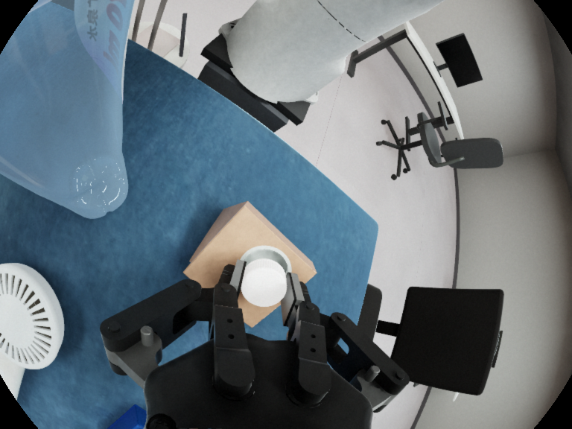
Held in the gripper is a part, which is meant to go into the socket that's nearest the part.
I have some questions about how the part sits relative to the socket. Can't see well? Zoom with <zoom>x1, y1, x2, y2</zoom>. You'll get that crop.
<zoom>190, 220, 290, 320</zoom>
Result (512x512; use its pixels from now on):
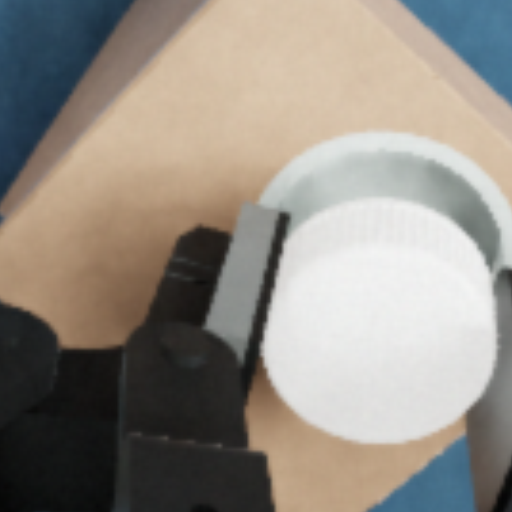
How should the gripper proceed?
It's lined up and straight, so push it straight in.
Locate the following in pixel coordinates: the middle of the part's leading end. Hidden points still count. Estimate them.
[379, 300]
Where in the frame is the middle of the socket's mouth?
[383, 260]
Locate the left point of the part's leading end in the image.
[267, 291]
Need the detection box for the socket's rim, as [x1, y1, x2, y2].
[265, 149, 503, 361]
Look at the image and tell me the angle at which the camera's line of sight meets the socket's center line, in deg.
26 deg
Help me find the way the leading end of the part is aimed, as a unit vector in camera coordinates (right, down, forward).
[-0.08, -0.19, 0.98]
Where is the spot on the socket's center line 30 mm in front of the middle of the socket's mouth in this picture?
[376, 356]
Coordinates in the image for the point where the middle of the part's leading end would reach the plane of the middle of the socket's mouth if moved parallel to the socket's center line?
[383, 250]
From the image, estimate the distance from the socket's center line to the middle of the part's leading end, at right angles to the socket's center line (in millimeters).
2 mm
